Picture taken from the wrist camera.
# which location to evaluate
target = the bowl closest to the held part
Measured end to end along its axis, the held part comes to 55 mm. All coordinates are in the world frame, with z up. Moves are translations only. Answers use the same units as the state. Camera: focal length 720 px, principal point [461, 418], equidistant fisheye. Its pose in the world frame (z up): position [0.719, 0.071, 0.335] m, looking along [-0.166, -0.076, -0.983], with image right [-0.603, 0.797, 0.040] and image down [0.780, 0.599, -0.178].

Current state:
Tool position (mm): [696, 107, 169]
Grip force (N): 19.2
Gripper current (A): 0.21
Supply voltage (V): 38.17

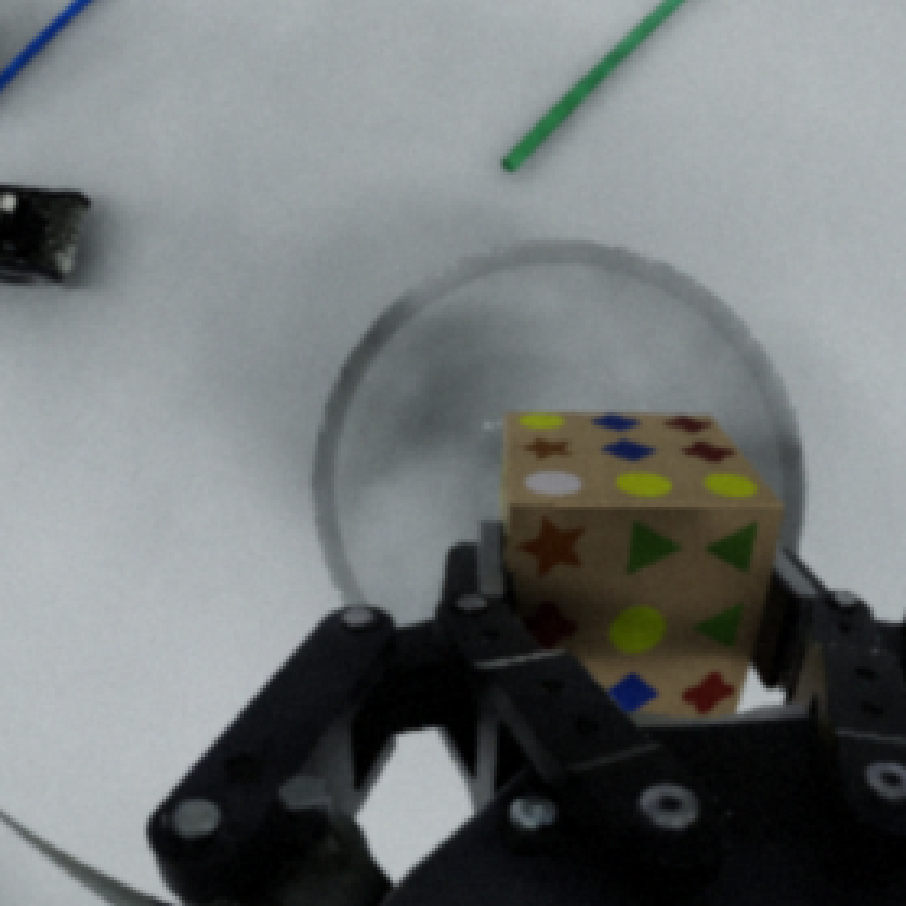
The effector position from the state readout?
[696, 107, 169]
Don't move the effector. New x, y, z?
[696, 107, 169]
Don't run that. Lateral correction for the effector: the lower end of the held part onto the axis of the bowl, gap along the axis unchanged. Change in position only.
[-5, -8, 0]
